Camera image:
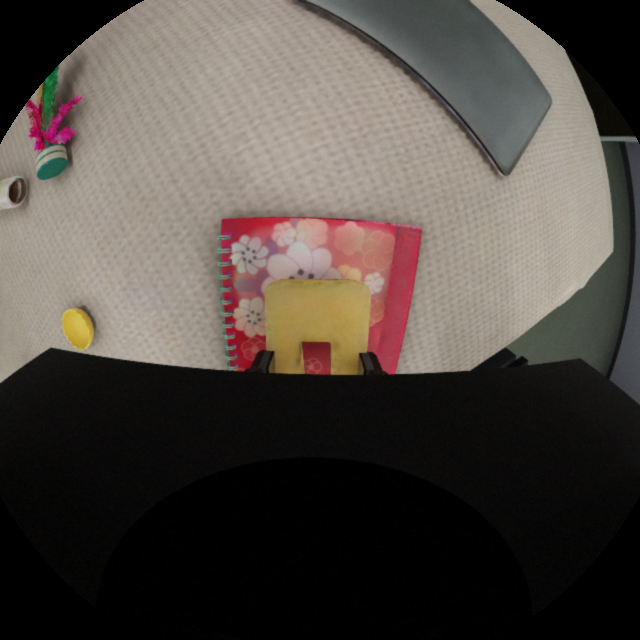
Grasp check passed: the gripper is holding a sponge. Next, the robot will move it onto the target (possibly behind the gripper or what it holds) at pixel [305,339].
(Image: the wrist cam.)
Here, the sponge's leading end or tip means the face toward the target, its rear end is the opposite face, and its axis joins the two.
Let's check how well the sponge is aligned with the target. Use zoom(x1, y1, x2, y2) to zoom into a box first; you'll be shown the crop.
zoom(100, 140, 450, 490)
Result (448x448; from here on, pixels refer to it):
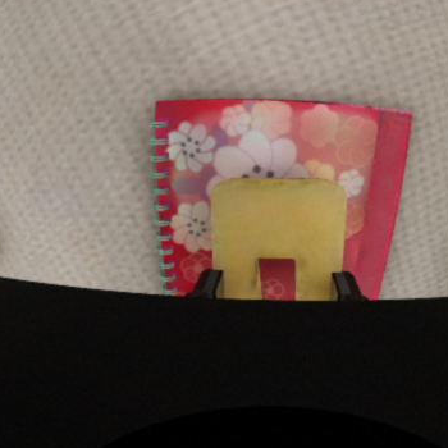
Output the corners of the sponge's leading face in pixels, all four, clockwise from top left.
[220, 177], [338, 179], [328, 344], [226, 342]
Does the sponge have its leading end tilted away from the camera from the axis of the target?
yes
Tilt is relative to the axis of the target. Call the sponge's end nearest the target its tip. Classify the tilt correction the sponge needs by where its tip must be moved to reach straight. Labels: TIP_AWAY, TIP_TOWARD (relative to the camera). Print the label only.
TIP_TOWARD
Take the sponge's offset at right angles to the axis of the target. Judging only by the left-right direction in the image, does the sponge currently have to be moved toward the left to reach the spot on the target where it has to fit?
Yes
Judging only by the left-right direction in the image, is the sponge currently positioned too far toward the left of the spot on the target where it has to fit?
No
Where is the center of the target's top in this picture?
[263, 254]
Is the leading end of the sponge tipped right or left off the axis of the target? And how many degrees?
right, 5.5°
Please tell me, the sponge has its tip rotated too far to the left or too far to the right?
Too far to the right.
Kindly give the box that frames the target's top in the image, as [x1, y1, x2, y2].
[154, 98, 380, 361]
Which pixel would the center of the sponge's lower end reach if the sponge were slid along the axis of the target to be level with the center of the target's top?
[273, 250]
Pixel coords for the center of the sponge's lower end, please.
[278, 268]
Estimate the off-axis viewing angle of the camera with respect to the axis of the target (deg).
27.2°
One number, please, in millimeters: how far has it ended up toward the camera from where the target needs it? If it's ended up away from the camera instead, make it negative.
+2 mm
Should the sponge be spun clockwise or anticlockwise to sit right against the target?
clockwise
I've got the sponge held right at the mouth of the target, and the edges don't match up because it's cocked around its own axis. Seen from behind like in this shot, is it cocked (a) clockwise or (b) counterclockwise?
b
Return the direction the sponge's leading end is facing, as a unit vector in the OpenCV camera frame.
[0.00, -0.21, 0.98]
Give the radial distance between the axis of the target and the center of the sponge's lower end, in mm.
8 mm
